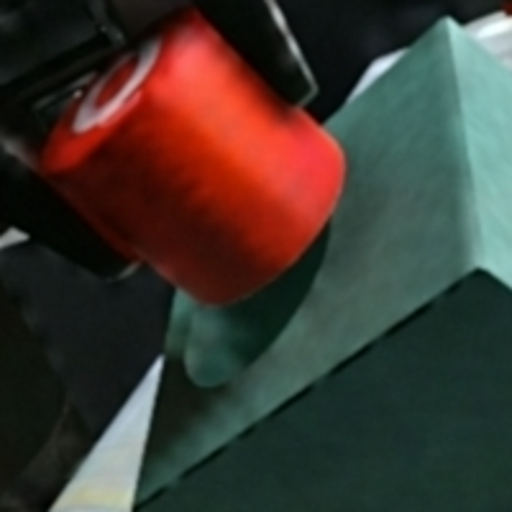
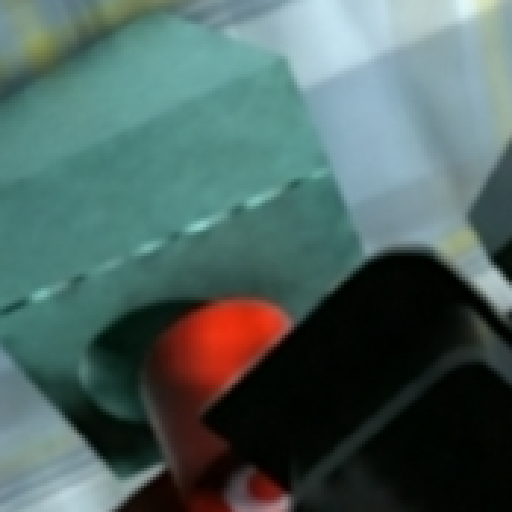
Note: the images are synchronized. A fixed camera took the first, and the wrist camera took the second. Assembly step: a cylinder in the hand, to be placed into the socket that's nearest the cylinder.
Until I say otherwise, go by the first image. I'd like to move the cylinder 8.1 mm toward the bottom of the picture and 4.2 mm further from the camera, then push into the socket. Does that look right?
No. Swing the cylinder's rear end 7 degrees toward the bottom of the picture and 4 degrees further from the camera, pivoting on its leading end. Then make that move, and guide it straight in.
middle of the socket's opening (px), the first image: (254, 285)
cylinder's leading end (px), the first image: (264, 222)
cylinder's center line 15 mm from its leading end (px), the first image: (189, 153)
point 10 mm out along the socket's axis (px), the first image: (201, 248)
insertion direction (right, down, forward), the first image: [0.79, 0.57, 0.25]
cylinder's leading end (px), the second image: (219, 365)
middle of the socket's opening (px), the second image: (170, 364)
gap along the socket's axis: 6.0 mm
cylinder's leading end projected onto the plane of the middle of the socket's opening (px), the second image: (213, 340)
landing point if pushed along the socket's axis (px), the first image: (296, 245)
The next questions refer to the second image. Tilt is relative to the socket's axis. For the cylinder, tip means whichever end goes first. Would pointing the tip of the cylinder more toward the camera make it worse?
No
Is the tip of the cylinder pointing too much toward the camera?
No
